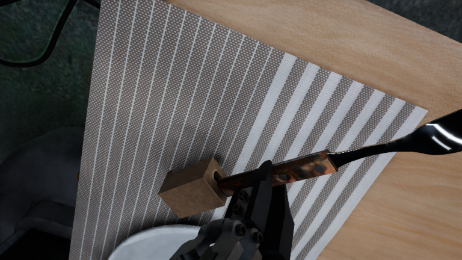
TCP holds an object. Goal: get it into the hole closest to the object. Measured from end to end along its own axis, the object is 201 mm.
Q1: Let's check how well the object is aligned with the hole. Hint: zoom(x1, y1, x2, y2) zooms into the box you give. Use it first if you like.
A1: zoom(180, 150, 280, 250)
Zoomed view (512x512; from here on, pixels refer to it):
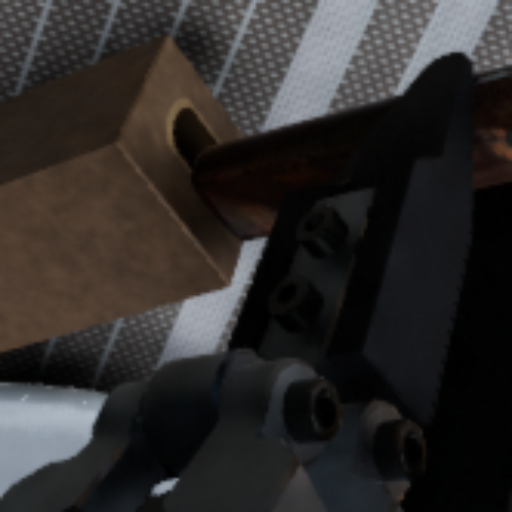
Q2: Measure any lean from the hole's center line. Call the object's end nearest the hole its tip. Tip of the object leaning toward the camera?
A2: No
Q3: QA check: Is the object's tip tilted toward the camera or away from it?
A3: The tip is tilted 12° away from the camera.
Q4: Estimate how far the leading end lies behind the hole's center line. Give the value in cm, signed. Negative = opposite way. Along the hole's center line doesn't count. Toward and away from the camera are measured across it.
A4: -0.05
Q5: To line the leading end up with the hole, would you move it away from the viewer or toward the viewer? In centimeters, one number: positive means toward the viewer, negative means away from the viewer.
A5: -0.05
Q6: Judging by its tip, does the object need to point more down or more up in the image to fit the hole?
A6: down
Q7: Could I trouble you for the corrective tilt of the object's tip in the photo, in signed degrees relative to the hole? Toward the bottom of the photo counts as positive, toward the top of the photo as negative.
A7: +3°
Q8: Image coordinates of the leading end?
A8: [219, 195]
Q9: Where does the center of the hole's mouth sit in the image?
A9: [205, 156]
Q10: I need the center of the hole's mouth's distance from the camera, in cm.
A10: 21.0 cm
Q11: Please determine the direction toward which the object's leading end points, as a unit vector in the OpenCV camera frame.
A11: [-0.72, 0.33, 0.61]
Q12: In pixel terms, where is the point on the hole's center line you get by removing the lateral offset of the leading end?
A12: [208, 154]
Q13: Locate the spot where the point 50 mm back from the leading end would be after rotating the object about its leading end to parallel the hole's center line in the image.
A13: [479, 110]
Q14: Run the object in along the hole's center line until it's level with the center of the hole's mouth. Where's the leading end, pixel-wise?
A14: [216, 196]
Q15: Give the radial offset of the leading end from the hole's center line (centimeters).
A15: 0.72 cm
